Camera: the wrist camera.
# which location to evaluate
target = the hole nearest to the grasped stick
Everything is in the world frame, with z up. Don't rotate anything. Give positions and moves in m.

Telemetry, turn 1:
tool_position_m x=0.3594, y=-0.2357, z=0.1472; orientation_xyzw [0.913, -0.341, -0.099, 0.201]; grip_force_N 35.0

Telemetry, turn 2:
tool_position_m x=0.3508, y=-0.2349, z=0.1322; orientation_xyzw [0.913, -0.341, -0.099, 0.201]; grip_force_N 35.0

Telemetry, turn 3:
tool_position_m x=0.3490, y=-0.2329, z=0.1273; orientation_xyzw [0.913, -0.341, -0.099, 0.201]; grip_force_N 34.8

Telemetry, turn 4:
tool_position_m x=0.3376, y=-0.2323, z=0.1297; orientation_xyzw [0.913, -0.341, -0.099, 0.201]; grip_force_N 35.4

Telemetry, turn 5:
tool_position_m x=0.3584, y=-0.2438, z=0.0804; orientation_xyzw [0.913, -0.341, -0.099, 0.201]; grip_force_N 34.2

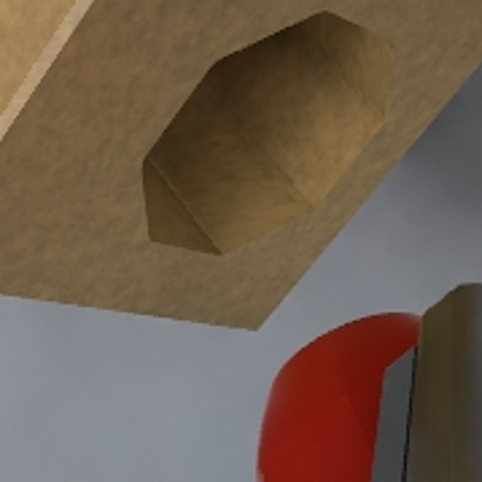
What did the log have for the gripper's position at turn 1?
x=0.3594, y=-0.2357, z=0.1472

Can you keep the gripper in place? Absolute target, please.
x=0.3584, y=-0.2438, z=0.0804
